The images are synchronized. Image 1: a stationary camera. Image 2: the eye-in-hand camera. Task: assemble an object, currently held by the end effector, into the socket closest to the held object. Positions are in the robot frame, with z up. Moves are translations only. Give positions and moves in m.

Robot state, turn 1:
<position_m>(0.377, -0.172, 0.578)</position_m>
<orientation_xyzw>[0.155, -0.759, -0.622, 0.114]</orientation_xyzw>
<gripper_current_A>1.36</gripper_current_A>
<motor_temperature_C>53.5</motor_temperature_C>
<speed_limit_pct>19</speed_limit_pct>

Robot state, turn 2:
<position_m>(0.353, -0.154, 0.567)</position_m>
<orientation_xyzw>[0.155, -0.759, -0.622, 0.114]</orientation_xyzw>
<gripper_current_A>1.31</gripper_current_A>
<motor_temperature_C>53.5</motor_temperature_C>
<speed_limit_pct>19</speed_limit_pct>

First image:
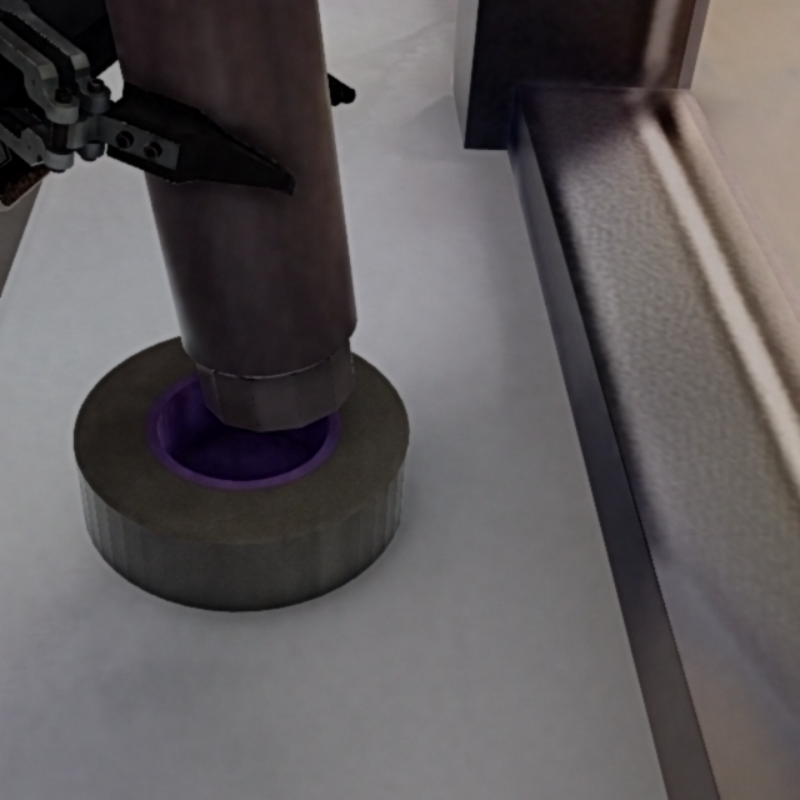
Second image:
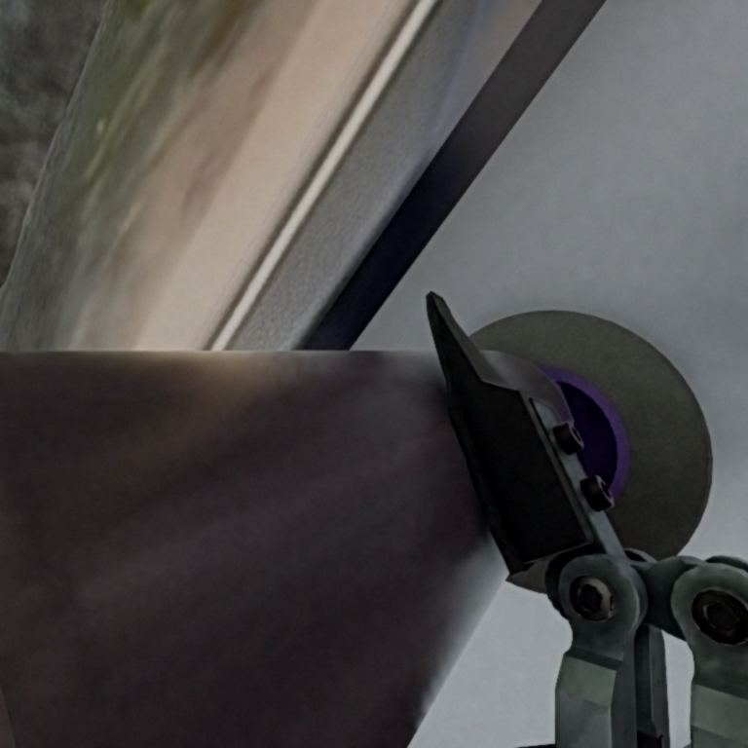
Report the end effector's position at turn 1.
(0.377, -0.172, 0.578)
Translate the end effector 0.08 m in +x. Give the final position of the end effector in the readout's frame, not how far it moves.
(0.433, -0.154, 0.567)
